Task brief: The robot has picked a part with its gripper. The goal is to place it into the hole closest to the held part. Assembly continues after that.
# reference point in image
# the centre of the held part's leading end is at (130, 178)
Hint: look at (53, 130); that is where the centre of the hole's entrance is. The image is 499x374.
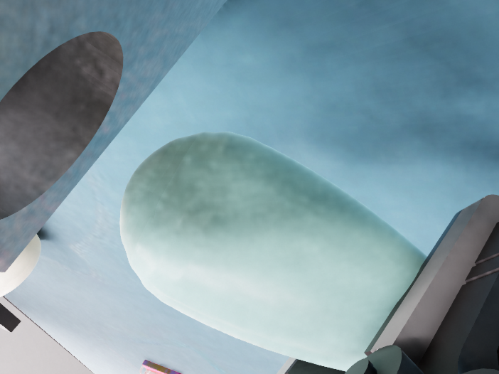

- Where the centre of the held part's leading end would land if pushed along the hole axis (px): (67, 136)
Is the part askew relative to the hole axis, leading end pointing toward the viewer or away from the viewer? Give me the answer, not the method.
Toward
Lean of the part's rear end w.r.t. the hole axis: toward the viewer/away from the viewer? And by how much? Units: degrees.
4° away
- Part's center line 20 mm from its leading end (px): (237, 233)
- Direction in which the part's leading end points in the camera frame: [-0.87, -0.47, -0.13]
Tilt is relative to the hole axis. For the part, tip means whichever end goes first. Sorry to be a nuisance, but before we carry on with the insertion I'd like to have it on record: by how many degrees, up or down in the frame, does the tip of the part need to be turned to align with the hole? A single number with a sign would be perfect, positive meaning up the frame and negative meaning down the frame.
+6°
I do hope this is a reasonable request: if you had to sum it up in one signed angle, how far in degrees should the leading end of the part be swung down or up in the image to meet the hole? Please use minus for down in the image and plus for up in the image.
+6°
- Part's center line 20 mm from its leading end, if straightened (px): (231, 245)
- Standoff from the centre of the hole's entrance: 12 mm
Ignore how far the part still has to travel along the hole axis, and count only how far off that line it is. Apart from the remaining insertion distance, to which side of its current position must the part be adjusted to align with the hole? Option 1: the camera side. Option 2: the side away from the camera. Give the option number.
1
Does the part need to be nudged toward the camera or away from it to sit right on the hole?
Toward it
